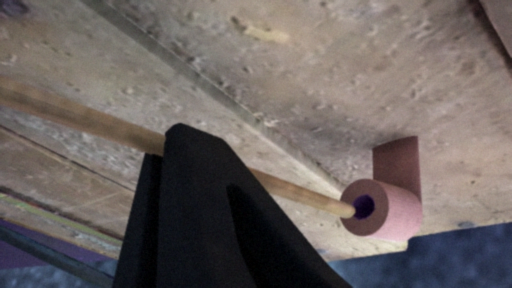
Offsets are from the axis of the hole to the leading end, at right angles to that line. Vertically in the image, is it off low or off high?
Low

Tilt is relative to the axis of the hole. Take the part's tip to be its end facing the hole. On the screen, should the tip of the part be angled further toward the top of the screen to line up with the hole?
Yes
